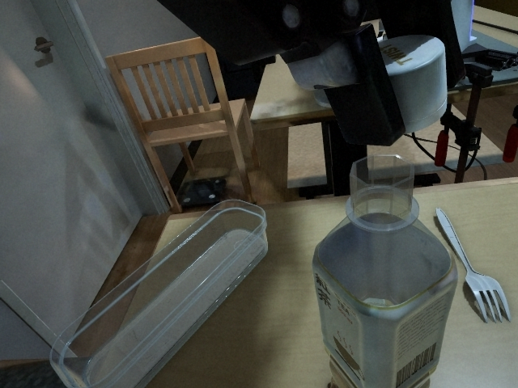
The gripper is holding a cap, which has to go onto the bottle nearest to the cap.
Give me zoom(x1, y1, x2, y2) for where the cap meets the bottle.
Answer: zoom(300, 0, 510, 210)
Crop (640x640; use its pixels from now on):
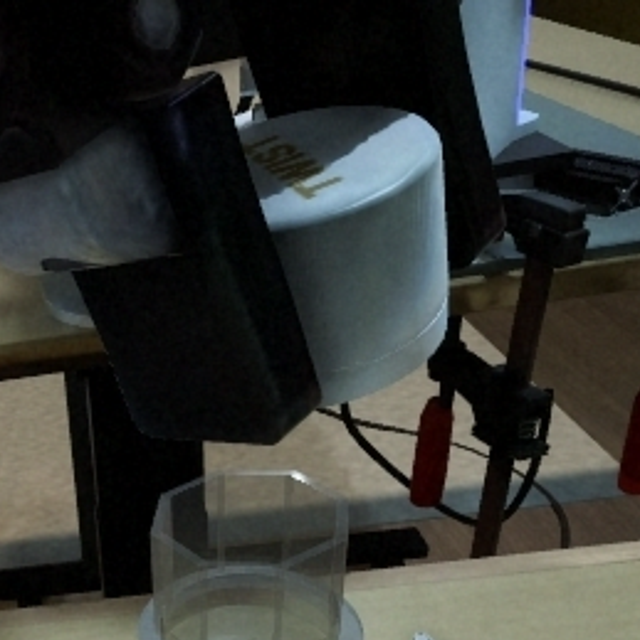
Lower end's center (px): (300, 334)
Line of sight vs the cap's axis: 58°

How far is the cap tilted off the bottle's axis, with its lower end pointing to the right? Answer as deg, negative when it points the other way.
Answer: 6
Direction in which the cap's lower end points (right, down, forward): [0.33, 0.71, 0.63]
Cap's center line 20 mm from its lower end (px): (289, 177)
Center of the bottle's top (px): (248, 515)
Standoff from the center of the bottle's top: 25 mm
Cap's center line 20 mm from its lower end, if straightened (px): (308, 164)
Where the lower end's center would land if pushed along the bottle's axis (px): (292, 506)

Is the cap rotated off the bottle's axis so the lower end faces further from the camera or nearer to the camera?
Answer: Further

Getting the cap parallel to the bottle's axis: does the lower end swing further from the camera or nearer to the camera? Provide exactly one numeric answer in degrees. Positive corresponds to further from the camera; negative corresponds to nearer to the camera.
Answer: -8
